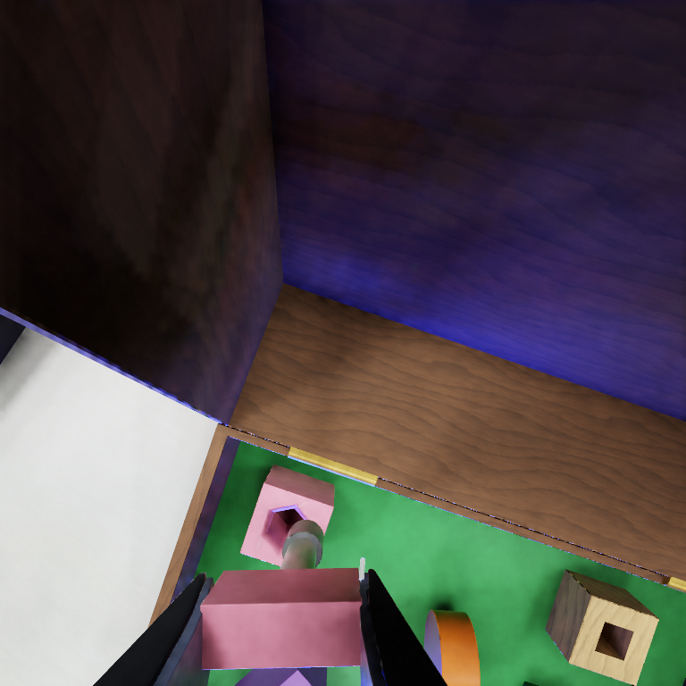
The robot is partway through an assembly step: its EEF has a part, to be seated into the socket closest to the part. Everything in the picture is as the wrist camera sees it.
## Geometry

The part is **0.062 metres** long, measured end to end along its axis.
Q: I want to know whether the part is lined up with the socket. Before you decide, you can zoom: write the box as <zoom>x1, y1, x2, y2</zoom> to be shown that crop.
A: <zoom>210, 460, 390, 640</zoom>
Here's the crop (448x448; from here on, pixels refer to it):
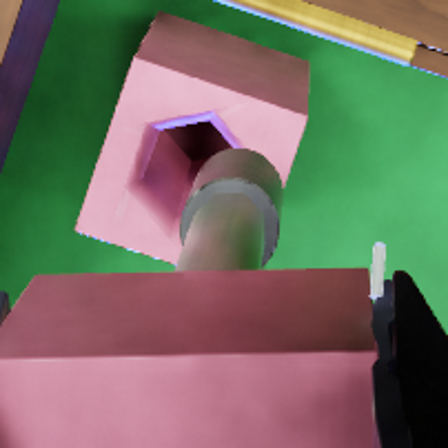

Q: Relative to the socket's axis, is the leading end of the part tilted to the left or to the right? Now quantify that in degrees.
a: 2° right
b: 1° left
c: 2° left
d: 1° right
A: a

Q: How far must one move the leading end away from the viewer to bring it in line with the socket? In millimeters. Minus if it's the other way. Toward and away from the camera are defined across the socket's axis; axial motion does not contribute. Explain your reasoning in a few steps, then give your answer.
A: Leading end at [238, 194], socket at [191, 174]
Gap along the axis ≈ 18.3 mm
Pushed straight in, it lands at [247, 140]
Its miss has a component of 44.9 px toward the viewer
Scale that way ≈ 7.11 px/mm
Offset = 44.9 / 7.11 = 6.3 mm
=> 6.3

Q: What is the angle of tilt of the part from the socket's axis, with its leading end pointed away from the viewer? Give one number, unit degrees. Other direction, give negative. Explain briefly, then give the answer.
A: Leading end at [238, 194]
50 mm back along its center line: [194, 366]
If it were straight, that would be at [196, 439]
The difference has a component of 69.1 px toward the viewer
At about 11.93 px/mm, that's 69.1 / 11.93 = 5.8 mm
Its tail end leans asin(5.8 / 50) = 7° that way, so its leading end points away from the viewer
=> 7
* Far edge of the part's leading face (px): [227, 240]
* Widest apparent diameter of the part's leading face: 95 px
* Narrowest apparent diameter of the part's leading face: 91 px
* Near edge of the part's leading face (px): [248, 148]
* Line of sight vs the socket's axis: 22°
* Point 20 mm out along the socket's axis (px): [173, 237]
